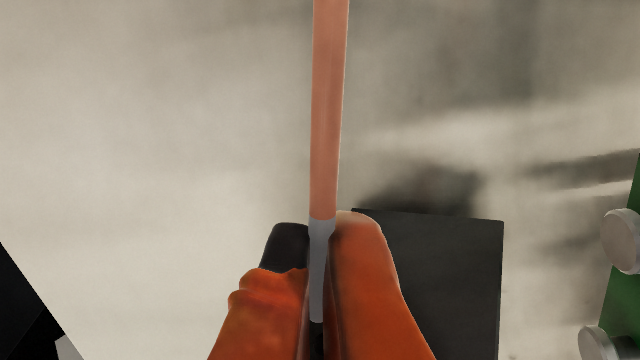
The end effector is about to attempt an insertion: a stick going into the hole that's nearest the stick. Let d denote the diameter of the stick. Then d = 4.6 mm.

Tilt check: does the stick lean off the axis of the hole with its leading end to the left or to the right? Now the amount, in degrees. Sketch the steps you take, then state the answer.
Leading end at [317, 317]
50 mm back along its center line: [328, 62]
If it were straight, that would be at [253, 67]
The difference has a component of 73.1 px to the right
At about 7.33 px/mm, that's 73.1 / 7.33 = 10.0 mm
Its rear end leans asin(10.0 / 50) = 12° that way, so its leading end points to the left
=> left, 12°
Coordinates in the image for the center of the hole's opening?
[326, 343]
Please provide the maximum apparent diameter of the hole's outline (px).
29 px
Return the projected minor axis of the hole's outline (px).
24 px
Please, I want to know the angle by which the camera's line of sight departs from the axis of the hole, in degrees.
39°
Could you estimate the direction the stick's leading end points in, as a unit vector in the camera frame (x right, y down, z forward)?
[-0.03, 0.86, 0.51]
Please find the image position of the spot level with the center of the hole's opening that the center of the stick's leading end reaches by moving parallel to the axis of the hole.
[324, 343]
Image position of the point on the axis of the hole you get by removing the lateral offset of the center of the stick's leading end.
[320, 317]
